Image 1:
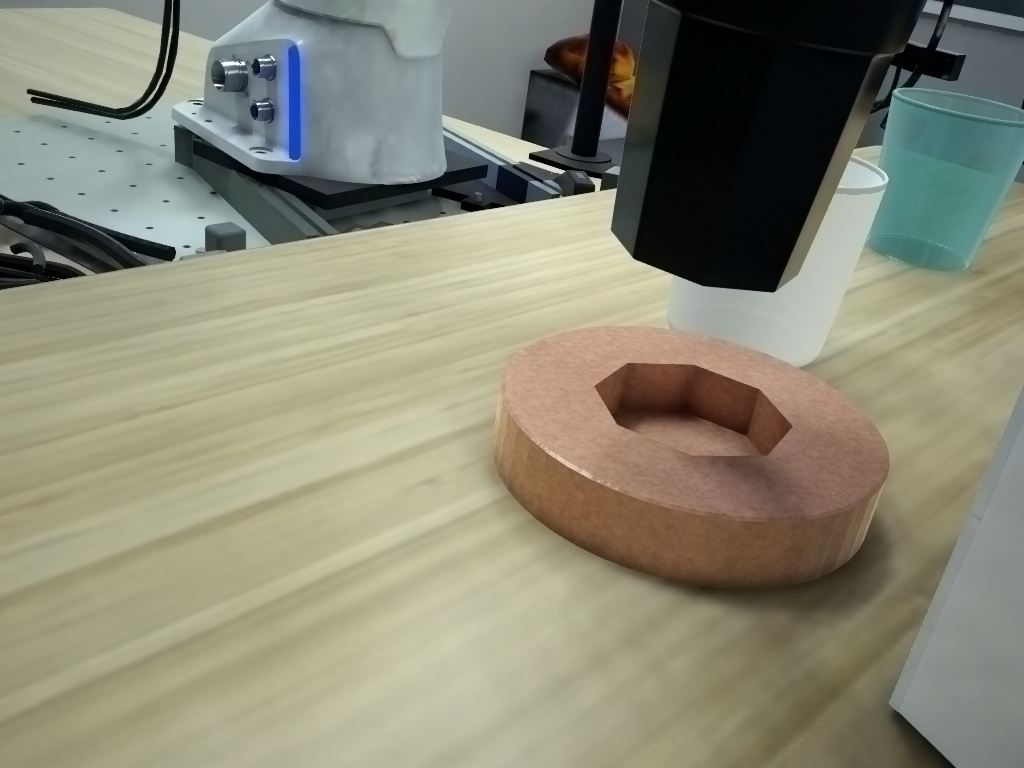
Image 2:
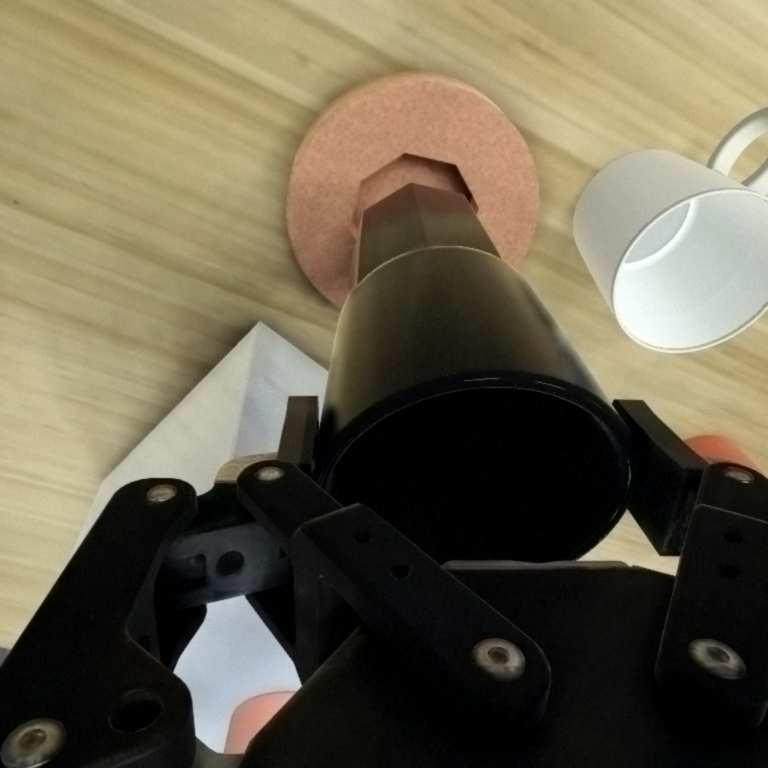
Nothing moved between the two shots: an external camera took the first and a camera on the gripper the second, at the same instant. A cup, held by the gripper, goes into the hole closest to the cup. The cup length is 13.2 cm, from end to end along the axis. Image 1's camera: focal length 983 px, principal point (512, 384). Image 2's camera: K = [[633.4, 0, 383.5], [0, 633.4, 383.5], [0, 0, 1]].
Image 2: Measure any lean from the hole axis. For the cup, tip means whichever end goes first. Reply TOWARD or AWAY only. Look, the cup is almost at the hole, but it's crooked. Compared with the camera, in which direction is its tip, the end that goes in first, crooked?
TOWARD

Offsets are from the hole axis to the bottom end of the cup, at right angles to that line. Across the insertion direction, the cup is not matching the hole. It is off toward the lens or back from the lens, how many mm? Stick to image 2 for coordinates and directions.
Toward the lens, 8 mm.

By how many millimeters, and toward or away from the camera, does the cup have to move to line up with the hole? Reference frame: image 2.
8 mm away from the camera.

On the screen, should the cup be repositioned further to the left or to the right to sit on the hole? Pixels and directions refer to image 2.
It should be repositioned further to the right.
